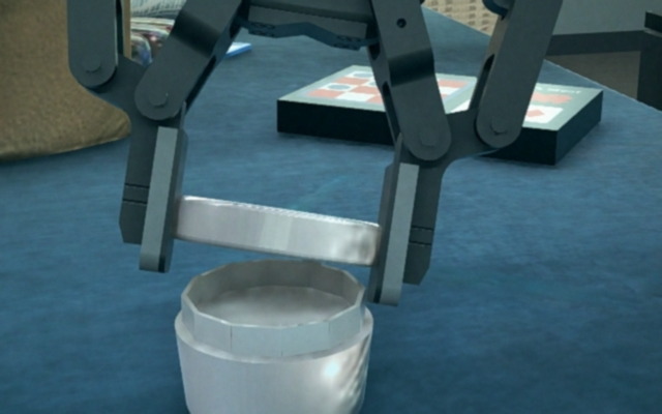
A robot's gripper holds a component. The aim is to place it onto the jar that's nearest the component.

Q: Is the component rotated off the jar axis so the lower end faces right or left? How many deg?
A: Left, 9 degrees
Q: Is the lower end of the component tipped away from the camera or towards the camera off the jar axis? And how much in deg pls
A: Towards, 19 degrees
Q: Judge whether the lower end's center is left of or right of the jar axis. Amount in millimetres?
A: Left, 0.1 mm
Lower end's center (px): (273, 252)
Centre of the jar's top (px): (274, 291)
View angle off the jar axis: 68 degrees
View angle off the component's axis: 89 degrees
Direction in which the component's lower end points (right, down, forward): [-0.14, 0.99, -0.02]
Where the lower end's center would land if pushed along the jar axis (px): (273, 291)
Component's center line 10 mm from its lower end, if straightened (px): (272, 217)
